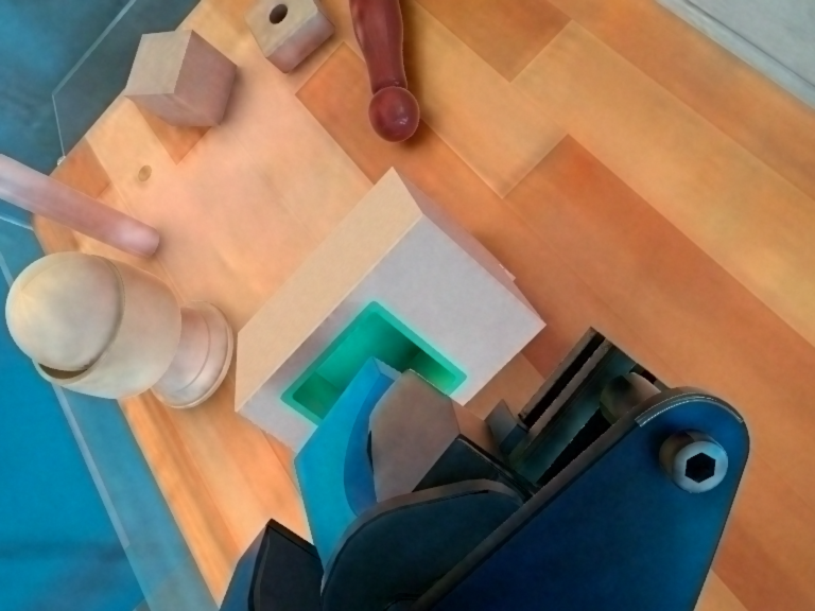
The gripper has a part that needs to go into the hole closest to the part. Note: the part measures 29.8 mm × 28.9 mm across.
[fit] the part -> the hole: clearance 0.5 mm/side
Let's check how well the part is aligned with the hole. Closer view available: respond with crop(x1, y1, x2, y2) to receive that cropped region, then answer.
crop(190, 210, 540, 560)
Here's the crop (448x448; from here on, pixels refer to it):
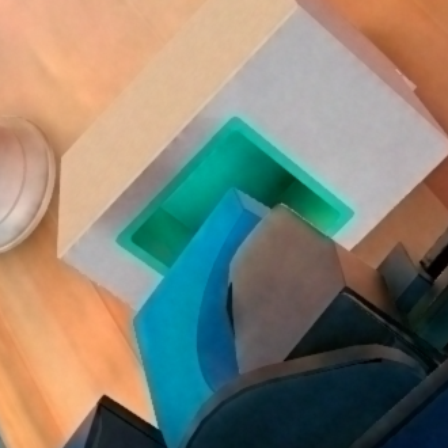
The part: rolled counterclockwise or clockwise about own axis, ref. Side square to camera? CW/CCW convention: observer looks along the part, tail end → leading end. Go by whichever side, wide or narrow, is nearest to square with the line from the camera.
counterclockwise
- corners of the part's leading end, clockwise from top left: [230, 183], [357, 259], [259, 385], [129, 320]
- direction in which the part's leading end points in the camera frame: [-0.25, -0.35, 0.90]
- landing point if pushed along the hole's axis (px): [227, 218]
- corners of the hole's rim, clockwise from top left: [234, 128], [342, 214], [238, 317], [128, 239]
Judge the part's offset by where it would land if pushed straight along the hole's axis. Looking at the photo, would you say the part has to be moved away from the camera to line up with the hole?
Yes
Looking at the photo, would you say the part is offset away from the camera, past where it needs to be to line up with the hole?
No
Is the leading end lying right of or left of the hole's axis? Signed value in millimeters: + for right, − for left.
-1
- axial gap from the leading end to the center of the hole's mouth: 25 mm
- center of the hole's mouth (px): [236, 226]
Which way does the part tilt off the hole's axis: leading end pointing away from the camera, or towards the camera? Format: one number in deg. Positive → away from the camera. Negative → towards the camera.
1.3
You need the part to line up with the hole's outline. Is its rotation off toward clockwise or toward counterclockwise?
It's off toward counterclockwise.
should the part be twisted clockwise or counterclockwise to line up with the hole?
clockwise
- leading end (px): [245, 289]
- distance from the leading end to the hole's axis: 3 mm
